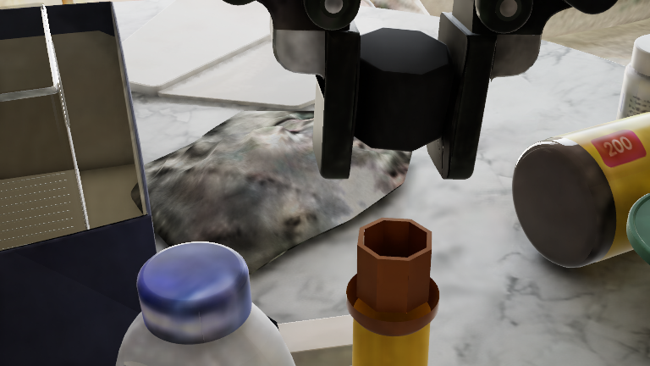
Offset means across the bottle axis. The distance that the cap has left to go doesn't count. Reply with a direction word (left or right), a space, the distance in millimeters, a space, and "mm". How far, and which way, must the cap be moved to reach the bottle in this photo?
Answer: right 2 mm
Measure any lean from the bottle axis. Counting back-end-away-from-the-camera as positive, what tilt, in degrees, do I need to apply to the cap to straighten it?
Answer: 6 degrees
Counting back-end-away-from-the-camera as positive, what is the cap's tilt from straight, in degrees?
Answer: -6 degrees
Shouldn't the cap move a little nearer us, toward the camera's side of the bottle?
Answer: No
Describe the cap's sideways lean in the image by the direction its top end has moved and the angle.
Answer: Right, 5°
